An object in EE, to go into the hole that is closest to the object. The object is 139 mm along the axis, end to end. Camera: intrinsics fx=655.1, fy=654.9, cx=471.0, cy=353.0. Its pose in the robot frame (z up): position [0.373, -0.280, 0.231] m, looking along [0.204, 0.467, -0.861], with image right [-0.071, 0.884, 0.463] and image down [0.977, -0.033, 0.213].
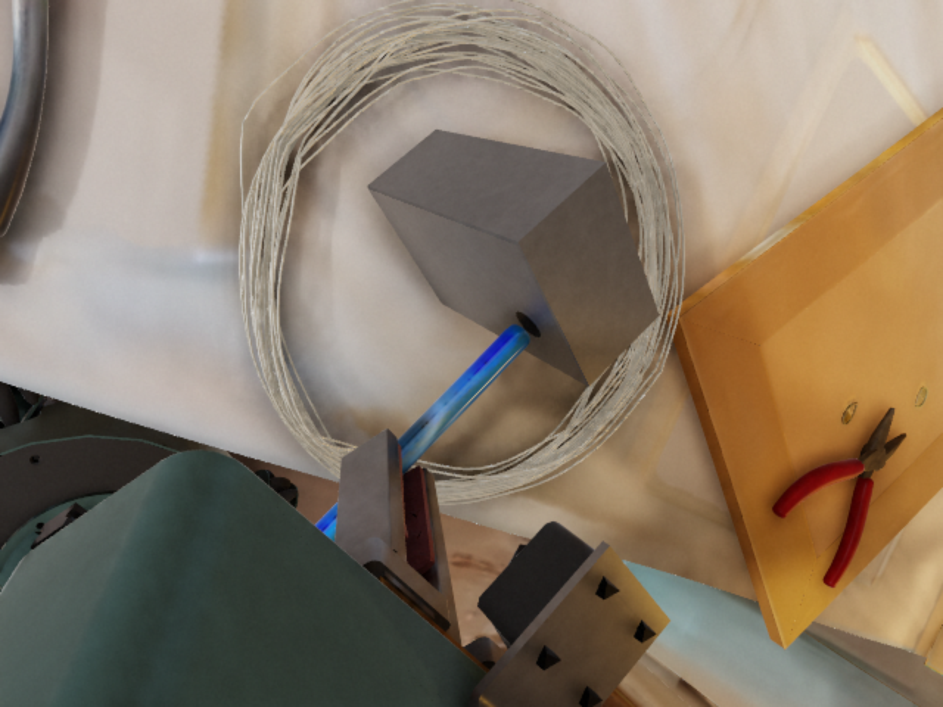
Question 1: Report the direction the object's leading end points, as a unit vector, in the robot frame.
[-0.68, 0.73, -0.02]
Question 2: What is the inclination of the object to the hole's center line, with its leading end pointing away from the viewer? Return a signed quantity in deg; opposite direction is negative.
0
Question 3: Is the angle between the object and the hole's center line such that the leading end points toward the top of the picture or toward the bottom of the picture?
Up
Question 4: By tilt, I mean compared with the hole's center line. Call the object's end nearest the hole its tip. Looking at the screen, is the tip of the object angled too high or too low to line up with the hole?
Too high
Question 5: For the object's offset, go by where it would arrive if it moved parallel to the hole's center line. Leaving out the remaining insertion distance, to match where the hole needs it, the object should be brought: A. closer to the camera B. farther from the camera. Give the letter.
A
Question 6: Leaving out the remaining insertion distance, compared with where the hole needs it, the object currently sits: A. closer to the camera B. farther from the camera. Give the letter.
B
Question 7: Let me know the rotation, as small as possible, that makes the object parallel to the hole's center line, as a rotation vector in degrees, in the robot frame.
[1, 1, -2]
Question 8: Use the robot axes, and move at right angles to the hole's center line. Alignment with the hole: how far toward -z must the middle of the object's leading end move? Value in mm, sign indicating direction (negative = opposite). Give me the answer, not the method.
-3
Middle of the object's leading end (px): (523, 330)
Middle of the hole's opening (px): (528, 324)
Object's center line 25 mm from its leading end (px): (471, 383)
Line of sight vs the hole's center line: 72°
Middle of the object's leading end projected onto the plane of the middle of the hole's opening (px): (526, 328)
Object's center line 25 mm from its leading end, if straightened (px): (469, 382)
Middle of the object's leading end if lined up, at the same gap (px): (525, 327)
